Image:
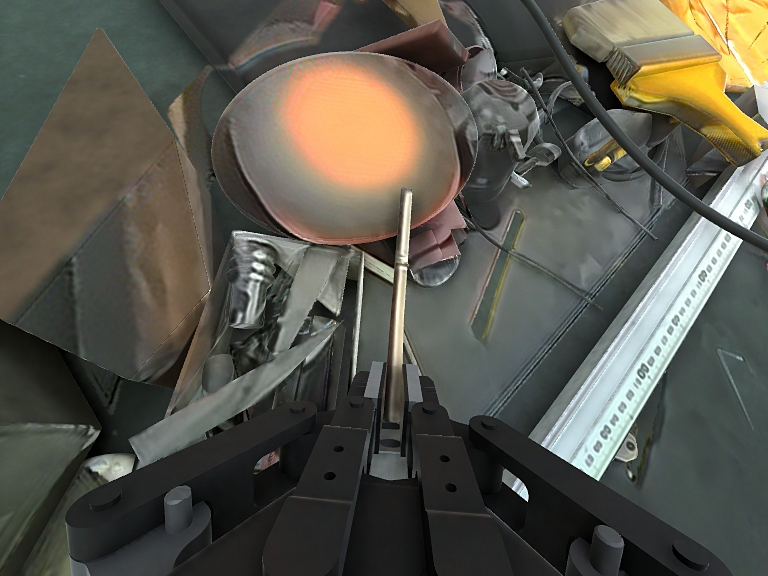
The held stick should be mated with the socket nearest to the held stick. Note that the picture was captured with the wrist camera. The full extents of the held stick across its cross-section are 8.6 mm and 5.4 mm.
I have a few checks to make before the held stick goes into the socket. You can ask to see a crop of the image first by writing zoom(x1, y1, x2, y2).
zoom(350, 350, 450, 450)
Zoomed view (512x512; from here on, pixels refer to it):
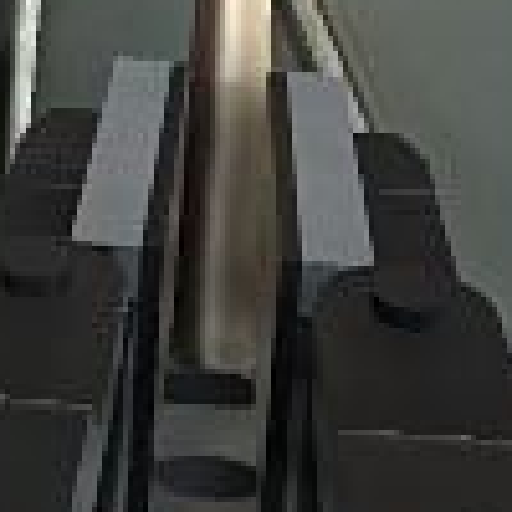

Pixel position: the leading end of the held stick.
x=213, y=365

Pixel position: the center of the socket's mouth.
x=193, y=388

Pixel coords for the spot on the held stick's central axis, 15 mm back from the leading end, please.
x=224, y=193

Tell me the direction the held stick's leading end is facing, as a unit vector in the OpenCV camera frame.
[-0.07, 0.98, -0.17]

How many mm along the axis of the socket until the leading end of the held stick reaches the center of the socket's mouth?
2.7 mm

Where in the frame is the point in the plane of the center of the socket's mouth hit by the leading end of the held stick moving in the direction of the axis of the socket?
x=211, y=396

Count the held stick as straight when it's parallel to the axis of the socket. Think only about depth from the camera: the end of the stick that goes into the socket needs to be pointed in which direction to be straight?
Away from the camera

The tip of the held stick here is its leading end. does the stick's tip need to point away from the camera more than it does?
yes

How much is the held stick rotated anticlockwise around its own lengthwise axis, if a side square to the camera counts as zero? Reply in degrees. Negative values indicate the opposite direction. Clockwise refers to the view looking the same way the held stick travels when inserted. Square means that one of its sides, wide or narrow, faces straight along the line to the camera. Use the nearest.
7
